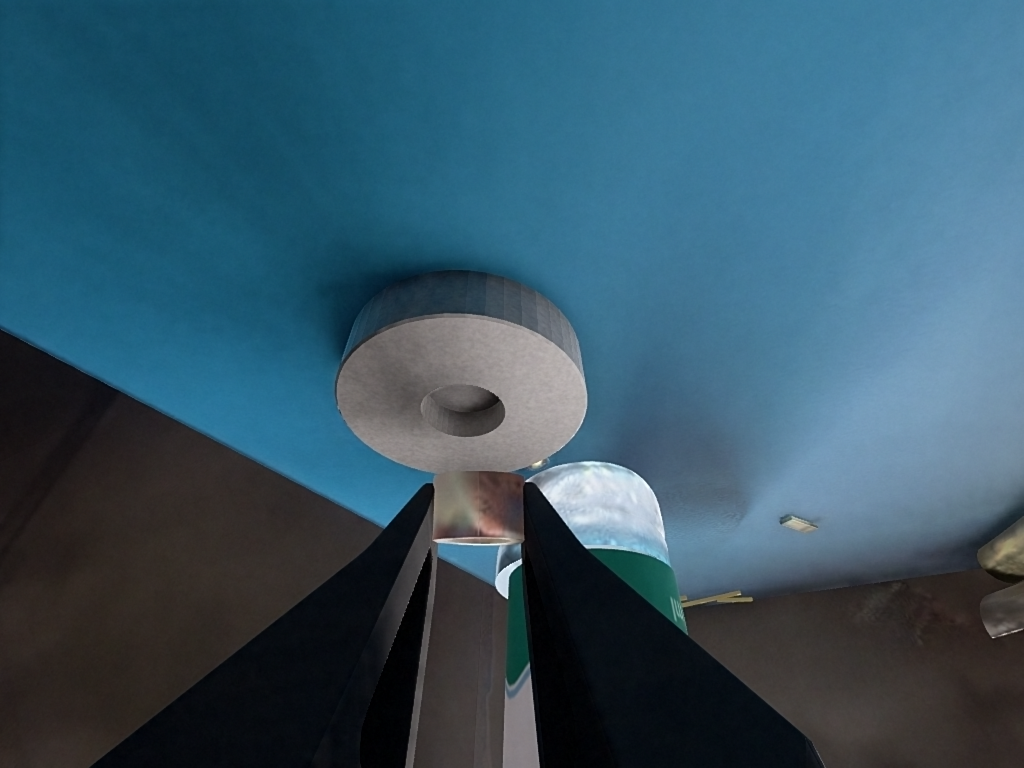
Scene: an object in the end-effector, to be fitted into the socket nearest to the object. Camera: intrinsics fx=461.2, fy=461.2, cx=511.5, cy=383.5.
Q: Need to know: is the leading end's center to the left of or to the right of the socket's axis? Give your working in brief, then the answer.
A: Leading end at [479, 478], socket at [463, 412]
Gap along the axis ≈ 19.8 mm
Pushed straight in, it lands at [482, 414]
Its miss has a component of 19.0 px to the right
Scale that way ≈ 3.72 px/mm
Offset = 19.0 / 3.72 = 5.1 mm
Final answer: Right
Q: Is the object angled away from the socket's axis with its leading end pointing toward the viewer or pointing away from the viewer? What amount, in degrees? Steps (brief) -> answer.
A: If it were straight, the object would be seen about 59° from end-on
It's seen about 82° from end-on
Its back end leans 82 - 59 = 23° away from the viewer, so its leading end points toward the viewer
Final answer: Toward, 23°
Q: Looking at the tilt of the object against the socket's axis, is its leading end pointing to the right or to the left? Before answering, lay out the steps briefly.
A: Leading end at [479, 478]
10 mm back along its center line: [478, 521]
If it were straight, that would be at [477, 516]
The difference has a component of 1.4 px to the right
At about 4.34 px/mm, that's 1.4 / 4.34 = 0.3 mm
Its back end leans asin(0.3 / 10) = 2° that way, so its leading end points to the left
Final answer: Left
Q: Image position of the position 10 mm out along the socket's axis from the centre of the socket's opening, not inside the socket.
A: [460, 442]
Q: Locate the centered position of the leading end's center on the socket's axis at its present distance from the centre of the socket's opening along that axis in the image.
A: [458, 476]
